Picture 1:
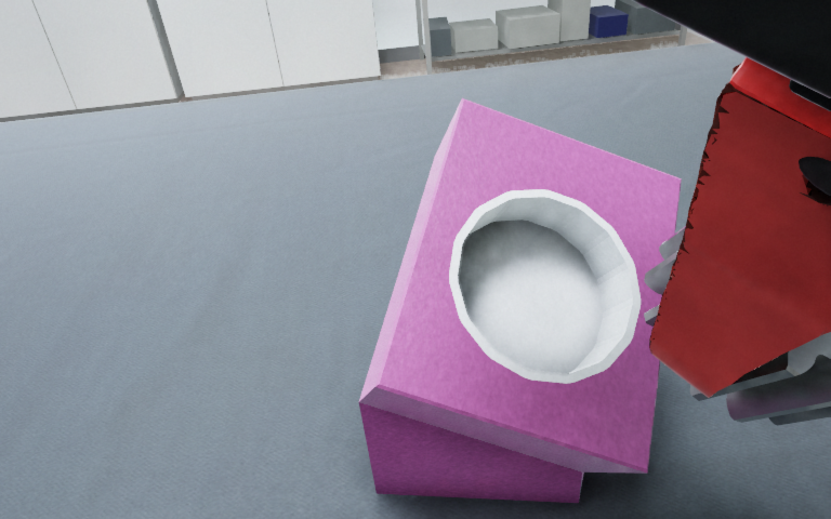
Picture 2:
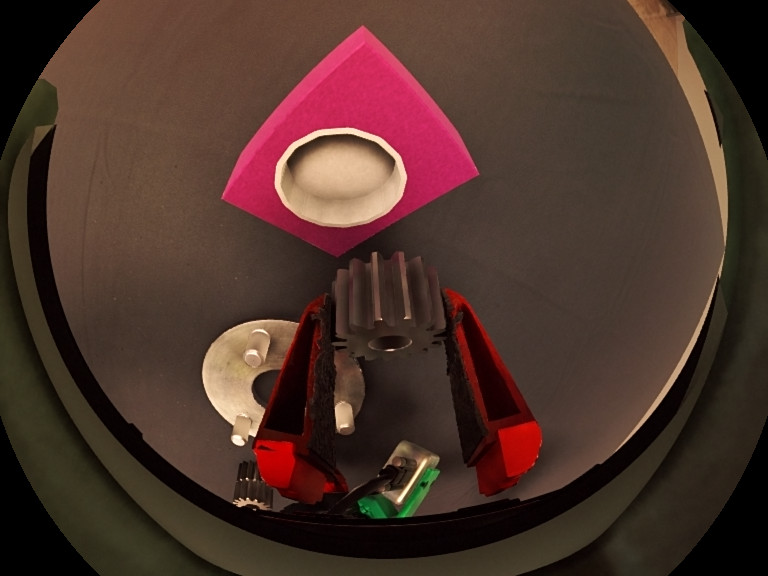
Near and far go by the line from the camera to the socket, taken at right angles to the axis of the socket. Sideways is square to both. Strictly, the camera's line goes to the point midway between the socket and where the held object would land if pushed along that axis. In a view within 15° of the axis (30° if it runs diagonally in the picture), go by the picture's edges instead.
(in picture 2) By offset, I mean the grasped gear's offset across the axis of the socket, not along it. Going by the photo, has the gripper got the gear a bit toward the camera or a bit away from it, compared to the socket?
A bit away from the camera, 27.6 mm.

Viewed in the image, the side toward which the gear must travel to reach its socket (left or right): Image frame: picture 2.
Left

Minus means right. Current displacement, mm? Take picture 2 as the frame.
-15.8 mm

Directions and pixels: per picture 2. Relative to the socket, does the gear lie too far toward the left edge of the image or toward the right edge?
It lies too far toward the right edge.

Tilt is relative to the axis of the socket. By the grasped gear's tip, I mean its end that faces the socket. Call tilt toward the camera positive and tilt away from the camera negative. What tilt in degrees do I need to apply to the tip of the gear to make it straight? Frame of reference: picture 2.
+3.8°

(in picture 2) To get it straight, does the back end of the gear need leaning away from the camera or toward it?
Away from the camera

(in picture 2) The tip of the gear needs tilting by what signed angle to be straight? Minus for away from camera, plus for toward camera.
+3.8°
